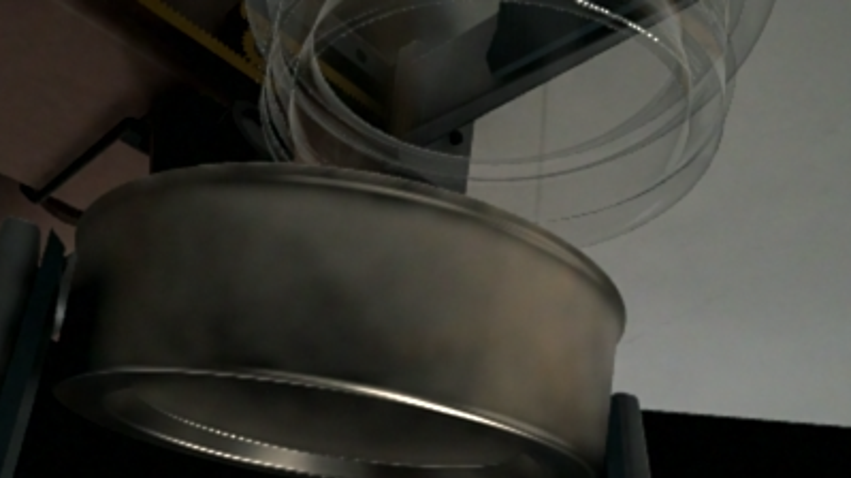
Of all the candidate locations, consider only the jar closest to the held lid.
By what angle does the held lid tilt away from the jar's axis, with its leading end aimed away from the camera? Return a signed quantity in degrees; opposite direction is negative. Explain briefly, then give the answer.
Leading end at (346, 307)
20 mm back along its center line: (323, 446)
If it were straight, that would be at (324, 446)
The difference has a component of 0.6 px away from the camera
At about 1.53 px/mm, that's 0.6 / 1.53 = 0.4 mm
Its tail end leans asin(0.4 / 20) = 1° that way, so its leading end points toward the camera
Answer: -1

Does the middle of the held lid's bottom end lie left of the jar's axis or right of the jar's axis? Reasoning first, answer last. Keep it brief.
Leading end at (346, 307), jar at (476, 160)
Gap along the axis ≈ 21.5 mm
Pushed straight on, it lands at (367, 174)
Its miss has a component of 105.2 px left
Scale that way ≈ 6.97 px/mm
Offset = 105.2 / 6.97 = 15.1 mm
Answer: Left

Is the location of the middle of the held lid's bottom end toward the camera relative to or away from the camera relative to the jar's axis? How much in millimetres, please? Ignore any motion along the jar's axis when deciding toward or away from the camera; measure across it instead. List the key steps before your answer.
Leading end at (346, 307), jar at (476, 160)
Gap along the axis ≈ 21.5 mm
Pushed straight on, it lands at (367, 174)
Its miss has a component of 26.7 px away from the camera
Scale that way ≈ 3.98 px/mm
Offset = 26.7 / 3.98 = 6.7 mm
Answer: Away, 6.7 mm
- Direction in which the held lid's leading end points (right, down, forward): [0.16, -0.95, 0.25]
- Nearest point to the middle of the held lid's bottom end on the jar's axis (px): (459, 303)
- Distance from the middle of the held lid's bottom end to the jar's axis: 16.5 mm
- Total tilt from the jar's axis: 1 degree
